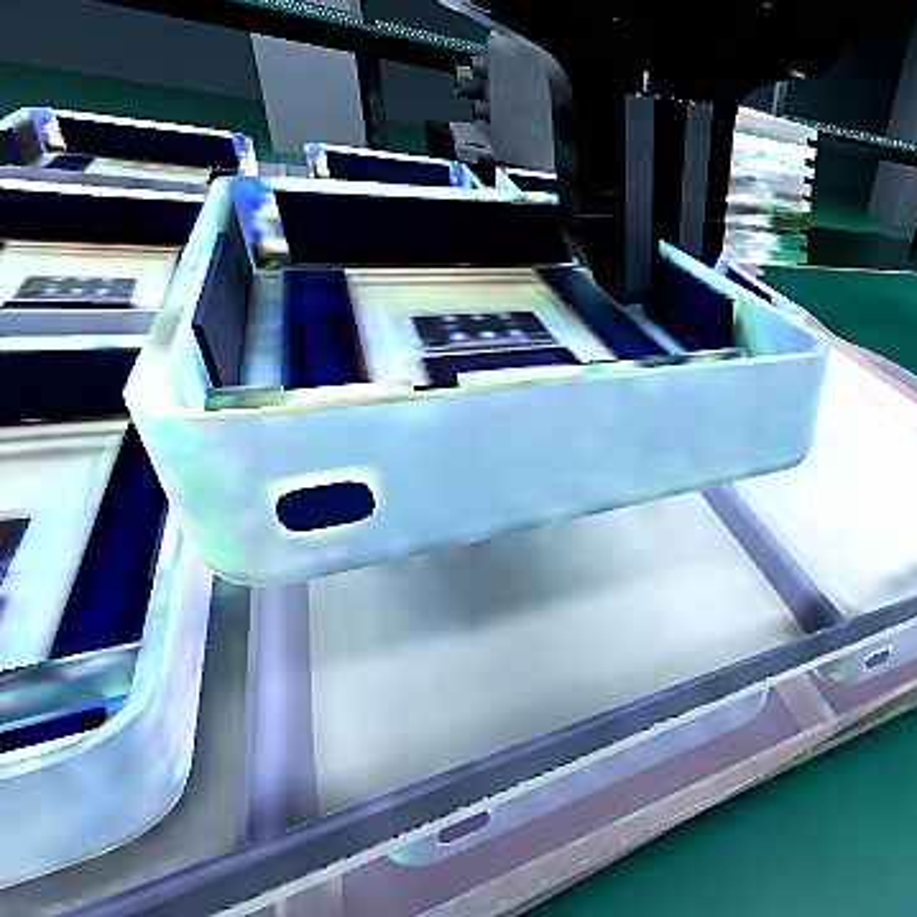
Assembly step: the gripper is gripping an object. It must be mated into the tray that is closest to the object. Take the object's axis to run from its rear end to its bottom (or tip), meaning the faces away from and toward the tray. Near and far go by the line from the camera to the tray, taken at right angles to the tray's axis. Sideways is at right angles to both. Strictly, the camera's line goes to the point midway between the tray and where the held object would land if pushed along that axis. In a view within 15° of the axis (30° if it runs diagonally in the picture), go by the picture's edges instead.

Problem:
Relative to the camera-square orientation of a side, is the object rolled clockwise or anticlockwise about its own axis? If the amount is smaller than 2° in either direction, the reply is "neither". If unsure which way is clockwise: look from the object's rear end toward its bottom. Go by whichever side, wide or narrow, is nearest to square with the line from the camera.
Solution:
Anticlockwise
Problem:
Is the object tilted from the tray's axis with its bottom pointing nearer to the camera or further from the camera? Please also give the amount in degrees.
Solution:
Nearer, 2.0°
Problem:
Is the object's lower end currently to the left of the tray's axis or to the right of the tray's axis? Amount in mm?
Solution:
Left, 5.6 mm
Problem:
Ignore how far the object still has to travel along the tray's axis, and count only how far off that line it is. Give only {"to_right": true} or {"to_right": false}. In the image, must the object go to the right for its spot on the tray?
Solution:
{"to_right": true}
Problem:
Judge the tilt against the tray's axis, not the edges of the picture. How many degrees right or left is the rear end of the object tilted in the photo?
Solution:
3.4° left.
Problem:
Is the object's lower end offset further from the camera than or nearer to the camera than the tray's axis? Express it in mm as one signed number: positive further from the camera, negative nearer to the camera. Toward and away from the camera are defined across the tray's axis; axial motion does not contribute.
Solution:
-8.7
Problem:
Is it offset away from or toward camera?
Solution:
Toward
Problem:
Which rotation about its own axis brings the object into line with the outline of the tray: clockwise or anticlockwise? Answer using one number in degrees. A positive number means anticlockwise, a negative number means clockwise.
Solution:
-0.6
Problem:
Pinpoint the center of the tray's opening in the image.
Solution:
[529, 488]
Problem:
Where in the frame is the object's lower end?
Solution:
[493, 357]
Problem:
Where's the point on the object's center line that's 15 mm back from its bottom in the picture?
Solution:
[484, 270]
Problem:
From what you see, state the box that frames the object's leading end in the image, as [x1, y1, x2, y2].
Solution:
[209, 271, 822, 616]
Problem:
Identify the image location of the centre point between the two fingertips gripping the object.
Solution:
[643, 256]
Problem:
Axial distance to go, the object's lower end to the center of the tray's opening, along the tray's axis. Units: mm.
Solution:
34.3 mm
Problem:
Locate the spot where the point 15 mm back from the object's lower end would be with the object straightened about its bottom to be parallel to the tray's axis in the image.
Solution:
[490, 271]
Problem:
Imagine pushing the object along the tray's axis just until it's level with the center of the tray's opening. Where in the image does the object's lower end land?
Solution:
[500, 514]
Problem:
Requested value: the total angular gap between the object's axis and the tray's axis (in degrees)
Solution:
3.9°
